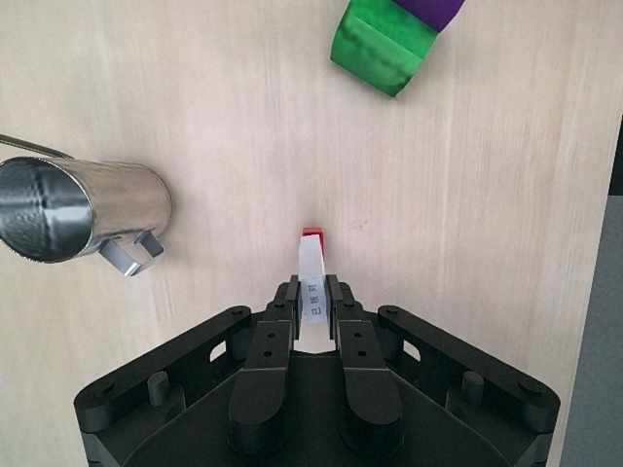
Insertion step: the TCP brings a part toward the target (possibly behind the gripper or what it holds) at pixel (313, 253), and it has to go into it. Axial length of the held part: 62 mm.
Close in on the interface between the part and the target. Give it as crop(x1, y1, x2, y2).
crop(250, 190, 380, 320)
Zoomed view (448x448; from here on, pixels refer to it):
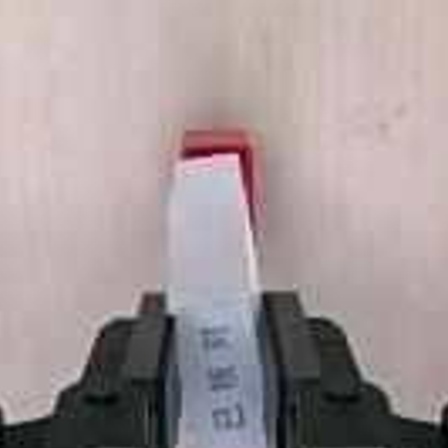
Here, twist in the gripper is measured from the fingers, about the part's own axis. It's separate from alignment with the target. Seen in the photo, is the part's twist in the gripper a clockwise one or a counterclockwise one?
It's a counterclockwise twist.
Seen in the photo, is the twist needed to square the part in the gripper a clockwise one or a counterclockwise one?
It's a clockwise twist.
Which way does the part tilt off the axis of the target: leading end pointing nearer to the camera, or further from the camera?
nearer
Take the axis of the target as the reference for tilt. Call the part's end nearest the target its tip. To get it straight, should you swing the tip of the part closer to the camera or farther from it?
farther
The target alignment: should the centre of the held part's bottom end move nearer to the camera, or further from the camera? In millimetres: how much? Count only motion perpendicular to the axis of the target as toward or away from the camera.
0 mm
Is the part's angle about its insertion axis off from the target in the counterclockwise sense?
Yes.
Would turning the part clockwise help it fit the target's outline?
Yes.
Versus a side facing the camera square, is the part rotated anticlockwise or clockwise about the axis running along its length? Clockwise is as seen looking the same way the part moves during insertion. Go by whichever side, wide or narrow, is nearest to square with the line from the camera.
anticlockwise
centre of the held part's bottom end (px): (217, 221)
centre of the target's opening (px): (218, 218)
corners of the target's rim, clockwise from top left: (184, 149), (249, 148), (251, 284), (188, 286)
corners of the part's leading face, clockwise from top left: (174, 161), (237, 152), (257, 277), (198, 285)
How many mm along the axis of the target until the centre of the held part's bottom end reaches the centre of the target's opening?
Unclear from this far: about 0 to 11 mm. A closer look would help.
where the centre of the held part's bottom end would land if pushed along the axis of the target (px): (217, 216)
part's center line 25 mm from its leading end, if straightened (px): (219, 254)
